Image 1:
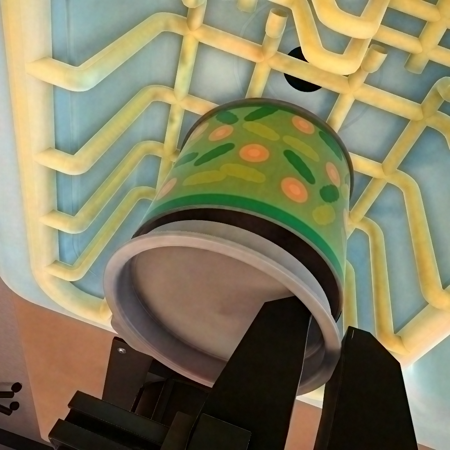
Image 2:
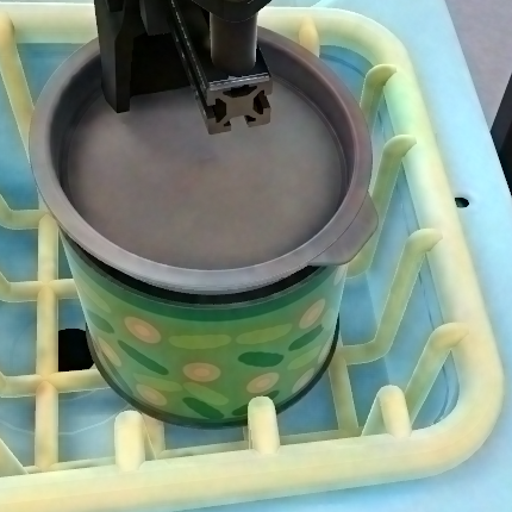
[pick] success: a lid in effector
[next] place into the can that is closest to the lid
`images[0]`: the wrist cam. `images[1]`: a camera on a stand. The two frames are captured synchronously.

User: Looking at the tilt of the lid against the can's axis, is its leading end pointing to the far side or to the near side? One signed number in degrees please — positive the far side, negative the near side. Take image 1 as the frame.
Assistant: 0

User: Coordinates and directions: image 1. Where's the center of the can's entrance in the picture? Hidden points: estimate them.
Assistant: [230, 289]

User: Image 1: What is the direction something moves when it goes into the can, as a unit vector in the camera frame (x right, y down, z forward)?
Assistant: [0.24, -0.66, 0.71]

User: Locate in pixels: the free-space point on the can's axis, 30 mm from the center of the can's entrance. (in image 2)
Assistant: [206, 73]

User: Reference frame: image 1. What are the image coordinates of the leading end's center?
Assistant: [225, 300]

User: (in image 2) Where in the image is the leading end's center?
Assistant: [209, 170]

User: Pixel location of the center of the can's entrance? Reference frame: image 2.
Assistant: [211, 183]

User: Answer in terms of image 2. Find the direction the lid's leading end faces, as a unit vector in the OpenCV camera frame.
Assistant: [-0.20, 0.41, 0.89]

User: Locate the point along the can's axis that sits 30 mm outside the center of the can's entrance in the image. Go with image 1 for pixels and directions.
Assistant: [201, 384]

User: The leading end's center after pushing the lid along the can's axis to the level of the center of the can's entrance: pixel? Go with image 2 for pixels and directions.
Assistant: [209, 184]

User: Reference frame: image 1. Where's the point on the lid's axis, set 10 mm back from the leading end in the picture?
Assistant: [213, 328]

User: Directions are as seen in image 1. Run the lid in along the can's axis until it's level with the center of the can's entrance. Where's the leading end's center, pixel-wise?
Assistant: [229, 288]

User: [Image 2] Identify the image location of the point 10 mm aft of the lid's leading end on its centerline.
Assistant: [207, 140]
